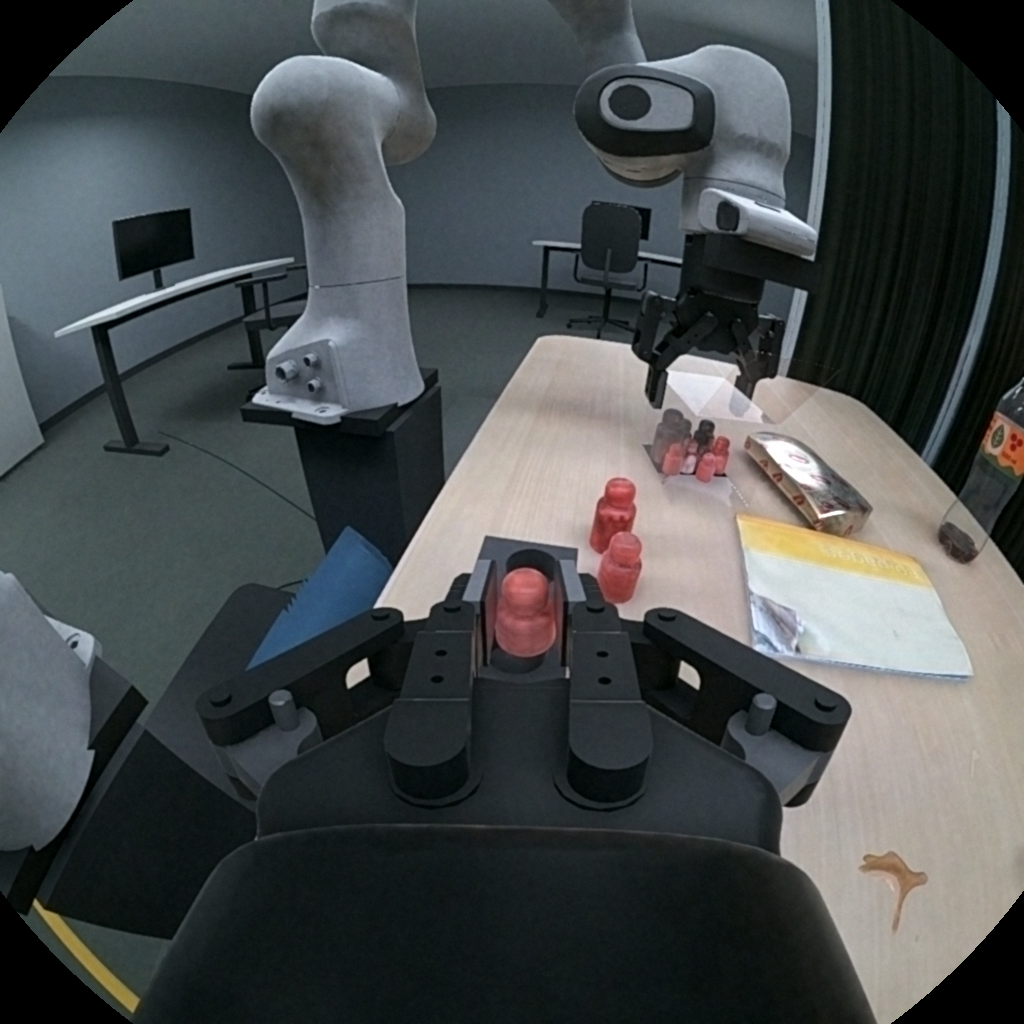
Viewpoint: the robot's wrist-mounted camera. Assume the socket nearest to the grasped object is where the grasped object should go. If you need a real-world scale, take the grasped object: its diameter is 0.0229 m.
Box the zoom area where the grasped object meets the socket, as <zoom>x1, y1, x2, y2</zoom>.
<zoom>390, 560, 610, 780</zoom>
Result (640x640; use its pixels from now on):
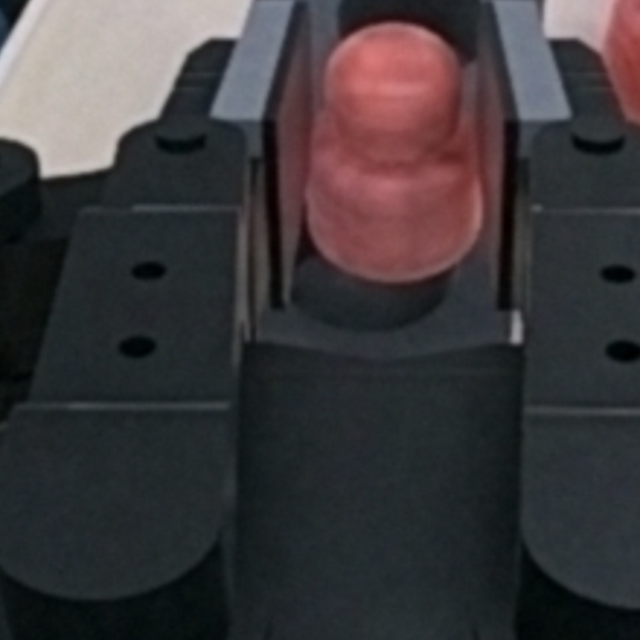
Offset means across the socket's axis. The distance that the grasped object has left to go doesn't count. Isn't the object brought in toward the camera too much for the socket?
Yes
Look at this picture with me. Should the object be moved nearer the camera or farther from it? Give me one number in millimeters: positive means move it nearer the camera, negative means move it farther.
-10.5 mm
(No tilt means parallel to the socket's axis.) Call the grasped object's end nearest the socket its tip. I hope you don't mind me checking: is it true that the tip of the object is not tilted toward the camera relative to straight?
No
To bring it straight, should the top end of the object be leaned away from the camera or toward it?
Lean it 3.9 degrees toward the camera.
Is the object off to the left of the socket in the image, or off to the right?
It's off to the right.
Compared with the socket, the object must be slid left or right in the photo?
Left
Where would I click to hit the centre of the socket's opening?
(366, 254)
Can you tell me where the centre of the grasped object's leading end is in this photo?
(394, 217)
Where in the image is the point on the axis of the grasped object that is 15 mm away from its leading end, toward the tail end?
(393, 139)
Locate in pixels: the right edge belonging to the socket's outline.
(460, 262)
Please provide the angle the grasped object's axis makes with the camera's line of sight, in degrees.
41.5°
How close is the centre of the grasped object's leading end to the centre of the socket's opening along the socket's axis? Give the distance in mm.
23.4 mm
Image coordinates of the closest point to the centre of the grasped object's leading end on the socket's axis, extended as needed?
(374, 156)
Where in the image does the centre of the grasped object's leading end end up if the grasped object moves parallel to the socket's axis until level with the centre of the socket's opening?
(383, 312)
